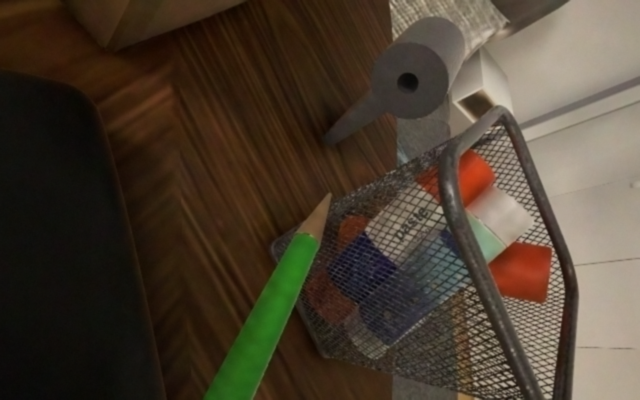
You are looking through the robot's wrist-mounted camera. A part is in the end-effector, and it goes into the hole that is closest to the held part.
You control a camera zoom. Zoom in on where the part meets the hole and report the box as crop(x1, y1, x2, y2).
crop(220, 30, 510, 320)
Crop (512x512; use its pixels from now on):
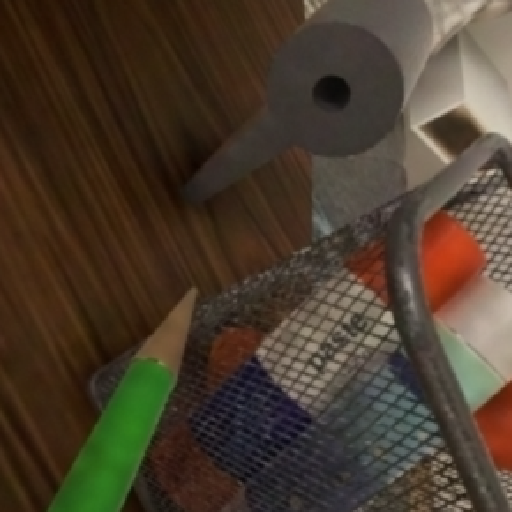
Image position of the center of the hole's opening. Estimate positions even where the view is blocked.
(331,94)
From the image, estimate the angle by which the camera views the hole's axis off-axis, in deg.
25
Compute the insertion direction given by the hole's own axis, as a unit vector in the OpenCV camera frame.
[0.44, -0.59, 0.67]
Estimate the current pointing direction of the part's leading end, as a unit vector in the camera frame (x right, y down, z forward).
[0.32, -0.61, 0.73]
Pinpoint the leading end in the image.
(194,289)
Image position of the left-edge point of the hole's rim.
(312,90)
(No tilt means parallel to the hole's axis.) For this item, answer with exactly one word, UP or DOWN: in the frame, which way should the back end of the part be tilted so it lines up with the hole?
DOWN
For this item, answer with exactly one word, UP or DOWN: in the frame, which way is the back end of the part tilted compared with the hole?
UP
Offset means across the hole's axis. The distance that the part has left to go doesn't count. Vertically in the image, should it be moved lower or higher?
Higher
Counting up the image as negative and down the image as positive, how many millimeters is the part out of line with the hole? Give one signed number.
+5 mm
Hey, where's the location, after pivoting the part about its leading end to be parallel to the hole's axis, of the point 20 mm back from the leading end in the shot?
(147,354)
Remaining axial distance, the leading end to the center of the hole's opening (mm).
96 mm
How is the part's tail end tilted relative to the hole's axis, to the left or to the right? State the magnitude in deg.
8° right
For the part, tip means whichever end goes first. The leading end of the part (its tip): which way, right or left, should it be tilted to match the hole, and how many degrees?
Right, 8°
